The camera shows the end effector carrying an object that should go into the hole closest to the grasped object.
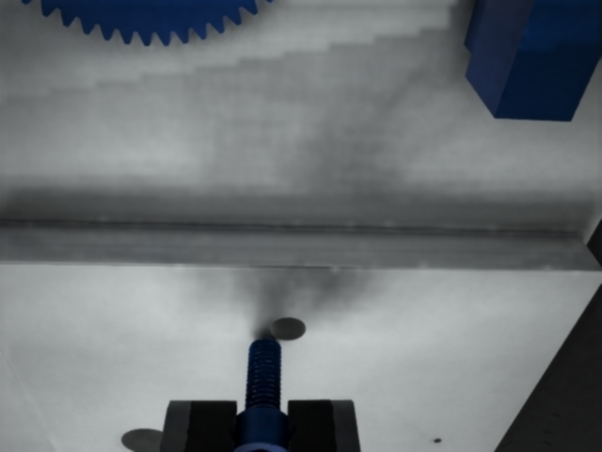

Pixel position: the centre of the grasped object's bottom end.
(265, 347)
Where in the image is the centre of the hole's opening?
(288, 329)
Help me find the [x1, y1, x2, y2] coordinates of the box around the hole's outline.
[270, 318, 305, 340]
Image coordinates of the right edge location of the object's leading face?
(281, 347)
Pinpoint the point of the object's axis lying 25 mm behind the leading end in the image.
(261, 442)
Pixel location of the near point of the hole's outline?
(288, 318)
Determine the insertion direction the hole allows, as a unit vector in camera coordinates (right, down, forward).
[-0.03, -0.64, 0.77]
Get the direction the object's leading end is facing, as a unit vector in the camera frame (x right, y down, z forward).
[-0.02, -0.63, 0.77]
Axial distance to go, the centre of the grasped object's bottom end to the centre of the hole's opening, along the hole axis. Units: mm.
2.4 mm
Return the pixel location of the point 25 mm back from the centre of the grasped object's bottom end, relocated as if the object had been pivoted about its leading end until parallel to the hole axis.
(262, 442)
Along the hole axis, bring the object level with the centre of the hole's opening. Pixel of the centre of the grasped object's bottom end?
(265, 339)
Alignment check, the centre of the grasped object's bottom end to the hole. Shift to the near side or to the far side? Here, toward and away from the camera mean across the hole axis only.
near side
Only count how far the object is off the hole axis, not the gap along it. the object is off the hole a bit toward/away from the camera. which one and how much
away, 4.1 mm
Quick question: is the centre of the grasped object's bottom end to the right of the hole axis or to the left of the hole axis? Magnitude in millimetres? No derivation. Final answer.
left, 5.8 mm
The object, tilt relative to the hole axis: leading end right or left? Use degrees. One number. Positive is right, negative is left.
0
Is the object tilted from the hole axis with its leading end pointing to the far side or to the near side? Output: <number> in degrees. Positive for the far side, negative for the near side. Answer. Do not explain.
+1
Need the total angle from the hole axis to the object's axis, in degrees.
1°
